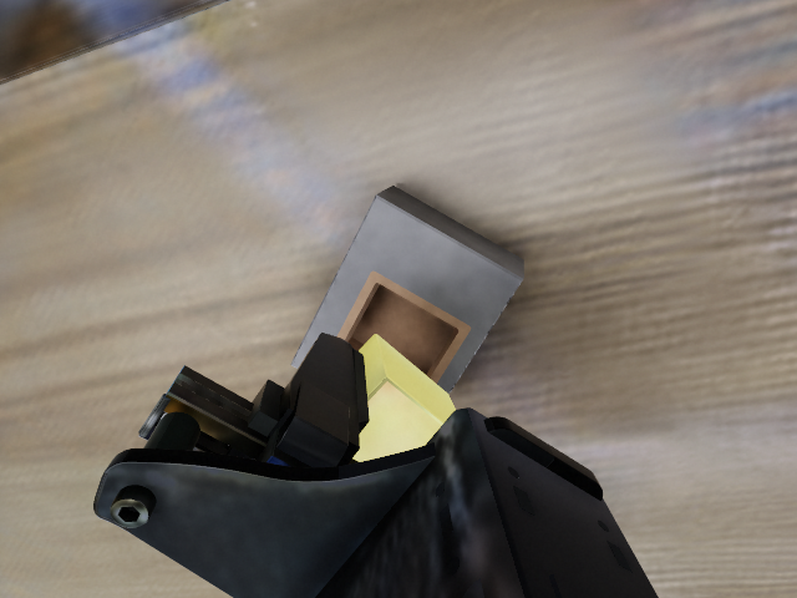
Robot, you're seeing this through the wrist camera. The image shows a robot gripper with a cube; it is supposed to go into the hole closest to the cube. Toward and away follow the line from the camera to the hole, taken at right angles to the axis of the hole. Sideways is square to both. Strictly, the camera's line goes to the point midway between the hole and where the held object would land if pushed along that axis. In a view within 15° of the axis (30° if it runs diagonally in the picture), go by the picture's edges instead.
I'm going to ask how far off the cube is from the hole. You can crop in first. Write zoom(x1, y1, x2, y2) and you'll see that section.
zoom(210, 230, 510, 530)
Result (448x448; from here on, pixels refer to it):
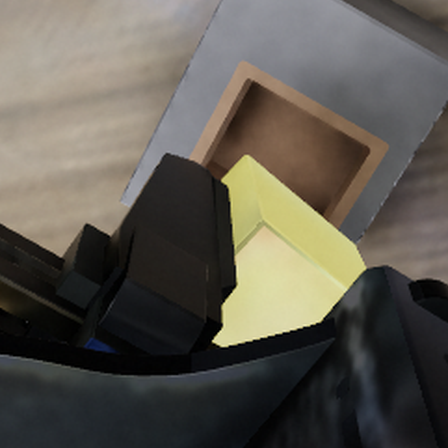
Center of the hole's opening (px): [276, 169]
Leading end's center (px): [250, 254]
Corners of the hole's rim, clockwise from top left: [247, 76], [372, 149], [304, 258], [187, 189]
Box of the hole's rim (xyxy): [187, 76, 372, 258]
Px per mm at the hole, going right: 4.7
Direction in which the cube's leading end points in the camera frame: [-0.12, -0.26, 0.96]
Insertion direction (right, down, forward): [0.20, -0.30, 0.93]
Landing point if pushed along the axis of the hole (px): [280, 196]
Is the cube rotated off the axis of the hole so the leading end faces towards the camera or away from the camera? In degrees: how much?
11 degrees away
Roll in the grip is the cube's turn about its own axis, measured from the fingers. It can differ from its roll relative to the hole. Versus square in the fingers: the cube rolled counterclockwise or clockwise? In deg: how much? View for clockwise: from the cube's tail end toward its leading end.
8 degrees clockwise
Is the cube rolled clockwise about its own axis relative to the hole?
Yes
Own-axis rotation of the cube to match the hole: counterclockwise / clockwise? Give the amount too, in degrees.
15 degrees counterclockwise
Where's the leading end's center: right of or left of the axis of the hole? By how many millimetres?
3.4 mm right
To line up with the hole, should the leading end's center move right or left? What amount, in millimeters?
3.4 mm left
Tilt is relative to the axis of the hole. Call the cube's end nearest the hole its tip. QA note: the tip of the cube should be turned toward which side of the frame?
Right
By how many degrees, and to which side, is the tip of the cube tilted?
16° to the left
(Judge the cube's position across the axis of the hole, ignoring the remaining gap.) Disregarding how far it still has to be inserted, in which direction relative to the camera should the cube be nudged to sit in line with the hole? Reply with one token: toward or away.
toward
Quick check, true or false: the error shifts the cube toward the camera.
False
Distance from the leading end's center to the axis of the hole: 6.2 mm
